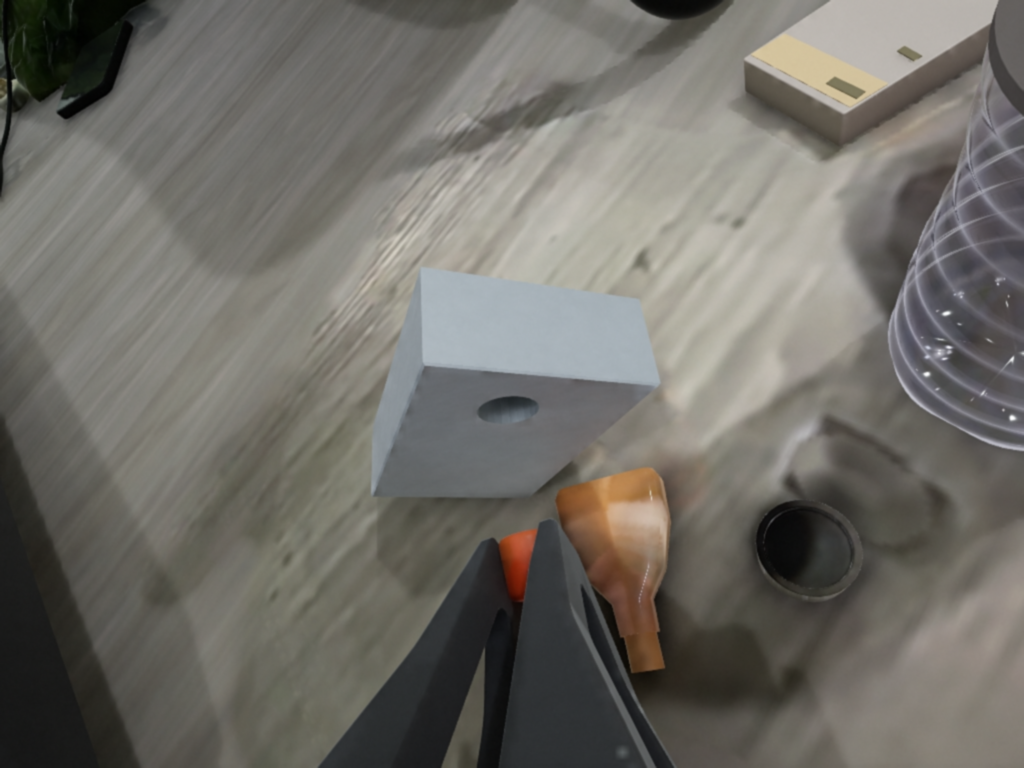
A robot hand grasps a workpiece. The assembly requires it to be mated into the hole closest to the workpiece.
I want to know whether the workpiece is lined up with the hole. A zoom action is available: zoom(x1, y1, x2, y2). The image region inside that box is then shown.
zoom(390, 340, 640, 590)
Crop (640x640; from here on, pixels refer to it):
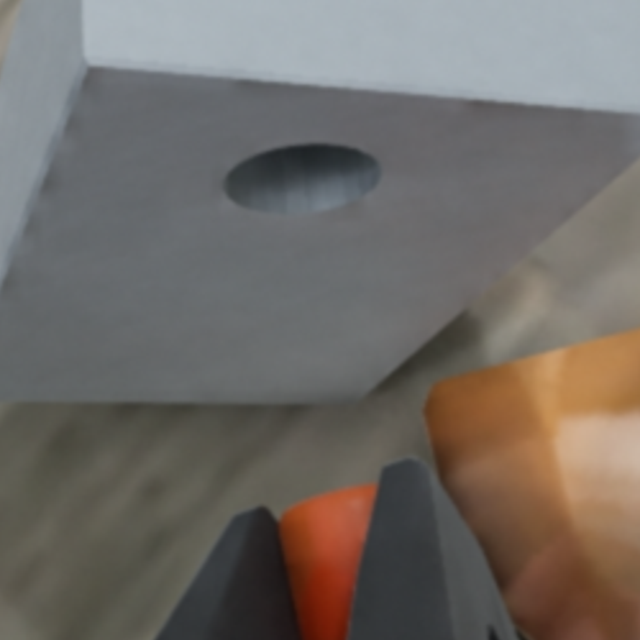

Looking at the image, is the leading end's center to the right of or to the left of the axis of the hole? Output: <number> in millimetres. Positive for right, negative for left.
0.8

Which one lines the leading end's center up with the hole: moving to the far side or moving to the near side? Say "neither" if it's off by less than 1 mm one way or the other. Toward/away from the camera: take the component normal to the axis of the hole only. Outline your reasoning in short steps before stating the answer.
Leading end at (345, 499), hole at (302, 180)
Gap along the axis ≈ 27.7 mm
Pushed straight in, it lands at (315, 214)
Its miss has a component of 34.5 px to the far side
Scale that way ≈ 4.38 px/mm
Offset = 34.5 / 4.38 = 7.9 mm
Final answer: near side

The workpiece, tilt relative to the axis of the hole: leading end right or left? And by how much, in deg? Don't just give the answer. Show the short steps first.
Leading end at (345, 499)
10 mm back along its center line: (369, 616)
If it were straight, that would be at (357, 617)
The difference has a component of 12.1 px right
At about 11.72 px/mm, that's 12.1 / 11.72 = 1.0 mm
Its rear end leans asin(1.0 / 10) = 6° that way, so its leading end points left
Final answer: 6° left

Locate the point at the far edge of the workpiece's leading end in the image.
(346, 511)

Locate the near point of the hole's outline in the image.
(298, 144)

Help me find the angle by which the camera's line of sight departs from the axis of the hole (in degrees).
65

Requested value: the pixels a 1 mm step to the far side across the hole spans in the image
4.6

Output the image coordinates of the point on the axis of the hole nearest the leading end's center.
(333, 479)
